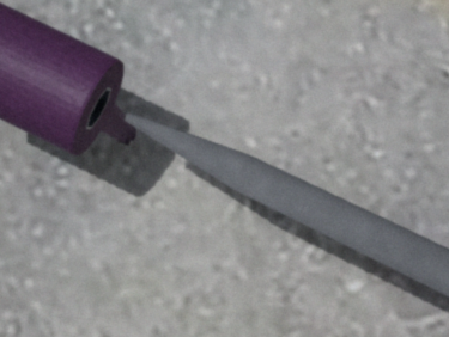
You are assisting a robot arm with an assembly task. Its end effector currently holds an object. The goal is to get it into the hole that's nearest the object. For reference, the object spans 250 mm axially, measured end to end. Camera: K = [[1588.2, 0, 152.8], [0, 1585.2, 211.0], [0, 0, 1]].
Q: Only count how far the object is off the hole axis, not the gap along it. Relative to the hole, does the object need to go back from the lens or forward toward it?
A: Forward toward the lens, 2 mm.

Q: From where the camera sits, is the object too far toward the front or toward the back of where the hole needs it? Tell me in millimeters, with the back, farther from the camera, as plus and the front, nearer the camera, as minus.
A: +2 mm

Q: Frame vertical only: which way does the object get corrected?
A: Toward the bottom

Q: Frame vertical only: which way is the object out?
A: Toward the top

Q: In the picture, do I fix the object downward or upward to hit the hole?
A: Fix it downward in the picture.
